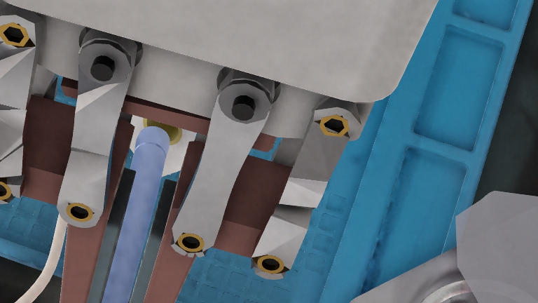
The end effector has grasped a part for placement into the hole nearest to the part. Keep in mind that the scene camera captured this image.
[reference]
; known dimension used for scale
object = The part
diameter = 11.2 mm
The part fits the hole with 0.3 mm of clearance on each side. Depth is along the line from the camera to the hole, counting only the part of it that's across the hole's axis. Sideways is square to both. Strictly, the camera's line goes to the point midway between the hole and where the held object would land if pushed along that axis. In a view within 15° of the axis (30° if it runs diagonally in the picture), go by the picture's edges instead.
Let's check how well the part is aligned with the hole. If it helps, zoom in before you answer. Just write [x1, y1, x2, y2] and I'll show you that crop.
[60, 100, 210, 250]
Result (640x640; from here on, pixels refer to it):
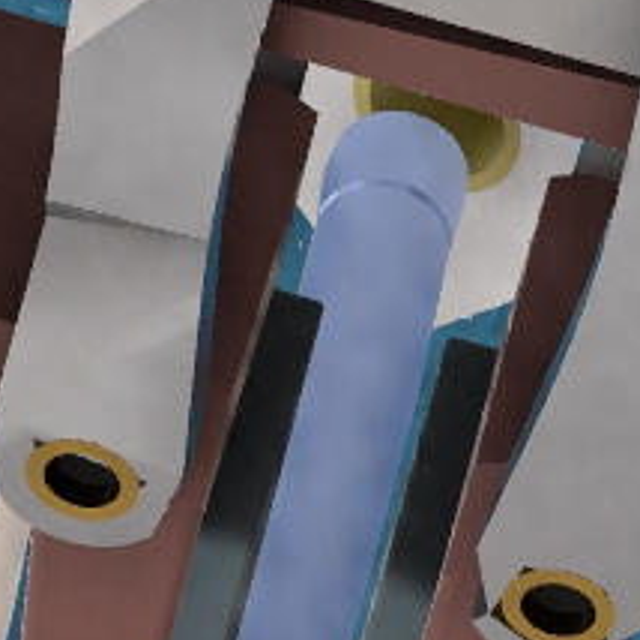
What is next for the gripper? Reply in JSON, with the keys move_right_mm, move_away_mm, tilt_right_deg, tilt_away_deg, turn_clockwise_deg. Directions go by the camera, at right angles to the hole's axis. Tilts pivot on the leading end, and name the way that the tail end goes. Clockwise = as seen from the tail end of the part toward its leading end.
{"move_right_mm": -0.2, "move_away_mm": -0.1, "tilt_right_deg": -14, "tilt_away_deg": 14, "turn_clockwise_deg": 0}
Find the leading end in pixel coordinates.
(400, 161)
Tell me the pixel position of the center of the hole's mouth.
(436, 114)
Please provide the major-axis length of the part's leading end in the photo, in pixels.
140 px
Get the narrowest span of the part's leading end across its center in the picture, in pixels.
116 px
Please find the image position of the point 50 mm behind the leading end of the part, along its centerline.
(310, 546)
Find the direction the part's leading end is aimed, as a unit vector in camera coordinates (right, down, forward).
[0.05, -0.55, 0.84]
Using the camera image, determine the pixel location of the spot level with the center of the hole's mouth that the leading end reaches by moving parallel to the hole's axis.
(437, 116)
